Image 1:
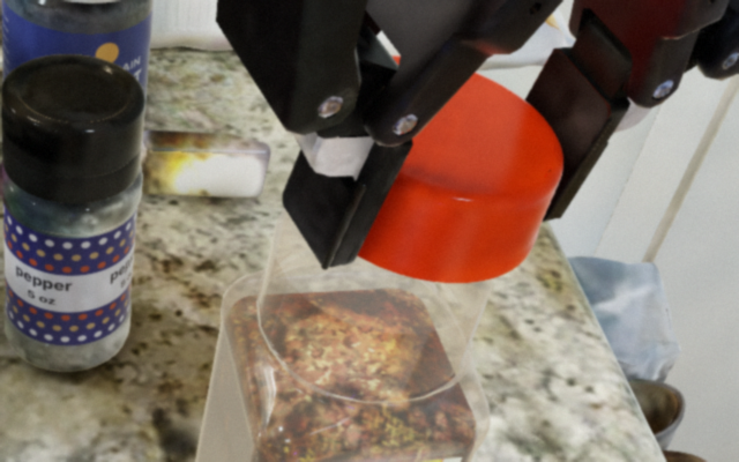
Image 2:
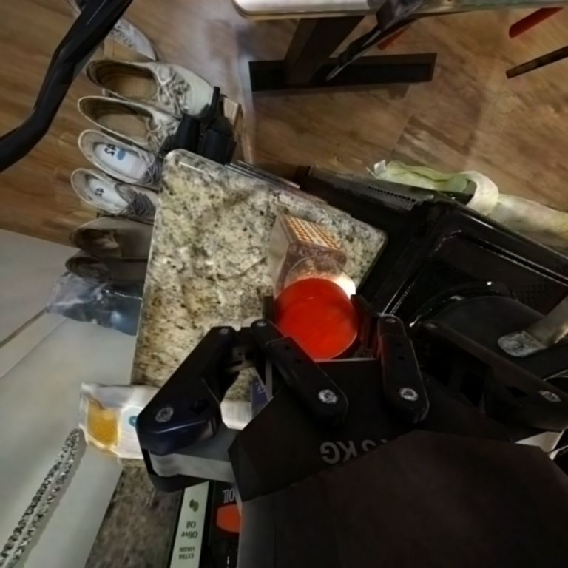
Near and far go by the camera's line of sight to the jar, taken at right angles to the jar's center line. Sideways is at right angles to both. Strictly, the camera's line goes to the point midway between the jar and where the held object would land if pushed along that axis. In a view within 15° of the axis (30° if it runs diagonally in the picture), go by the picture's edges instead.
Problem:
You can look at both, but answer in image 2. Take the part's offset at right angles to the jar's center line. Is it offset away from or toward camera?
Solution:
Away

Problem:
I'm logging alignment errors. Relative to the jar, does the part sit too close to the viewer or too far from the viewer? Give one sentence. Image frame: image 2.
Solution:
It sits too far from the viewer.

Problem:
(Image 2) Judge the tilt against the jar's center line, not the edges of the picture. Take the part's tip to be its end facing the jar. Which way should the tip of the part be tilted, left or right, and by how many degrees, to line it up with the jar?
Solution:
Left, 3 degrees

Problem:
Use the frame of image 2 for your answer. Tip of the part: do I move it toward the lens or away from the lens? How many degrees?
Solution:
Toward the lens, 2°

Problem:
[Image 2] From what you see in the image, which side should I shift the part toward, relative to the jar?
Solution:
The right
